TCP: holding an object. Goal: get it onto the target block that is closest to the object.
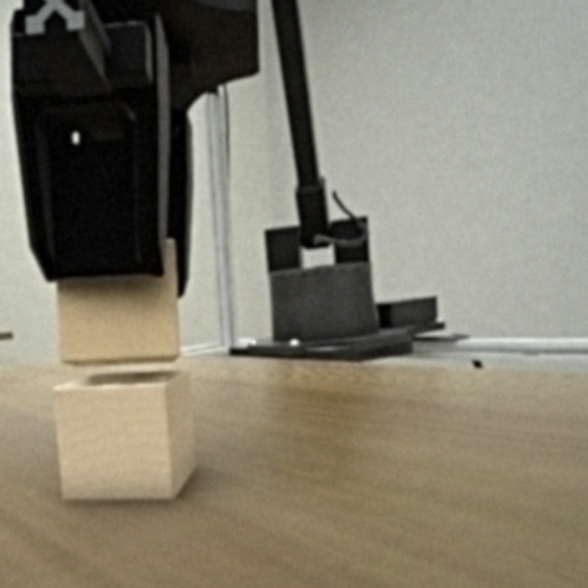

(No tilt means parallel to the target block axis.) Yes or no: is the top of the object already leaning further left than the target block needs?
no
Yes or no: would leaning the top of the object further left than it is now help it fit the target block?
yes
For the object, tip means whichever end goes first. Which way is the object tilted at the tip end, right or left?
Left
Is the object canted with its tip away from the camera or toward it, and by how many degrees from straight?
Tip toward the camera, 7°
